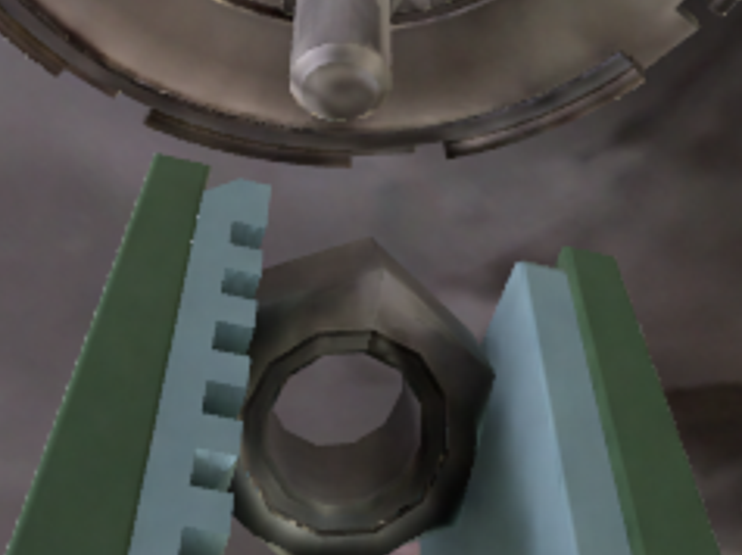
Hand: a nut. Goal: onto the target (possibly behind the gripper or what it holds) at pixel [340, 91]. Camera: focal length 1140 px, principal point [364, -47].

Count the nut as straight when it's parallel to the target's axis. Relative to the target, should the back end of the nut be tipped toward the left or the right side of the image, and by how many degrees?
Toward the left side, 5.5 degrees
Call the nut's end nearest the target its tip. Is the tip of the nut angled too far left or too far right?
Too far left
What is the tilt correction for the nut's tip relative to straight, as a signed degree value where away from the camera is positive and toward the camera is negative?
-32.1°
